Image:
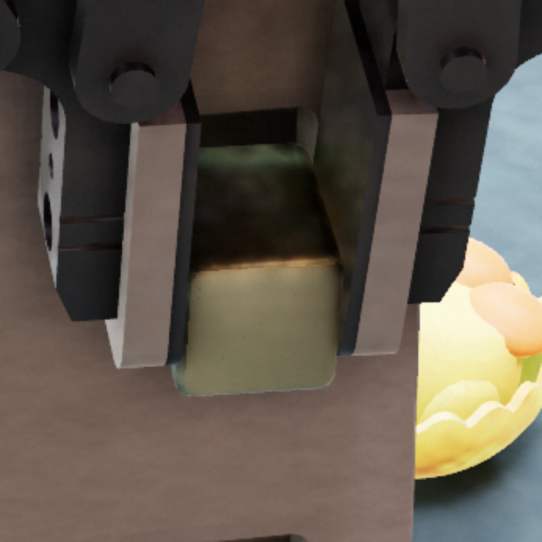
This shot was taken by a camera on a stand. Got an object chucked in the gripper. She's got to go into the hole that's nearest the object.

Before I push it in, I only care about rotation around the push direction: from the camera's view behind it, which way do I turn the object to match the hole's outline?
Counterclockwise

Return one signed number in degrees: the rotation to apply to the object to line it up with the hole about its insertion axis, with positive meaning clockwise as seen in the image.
-3
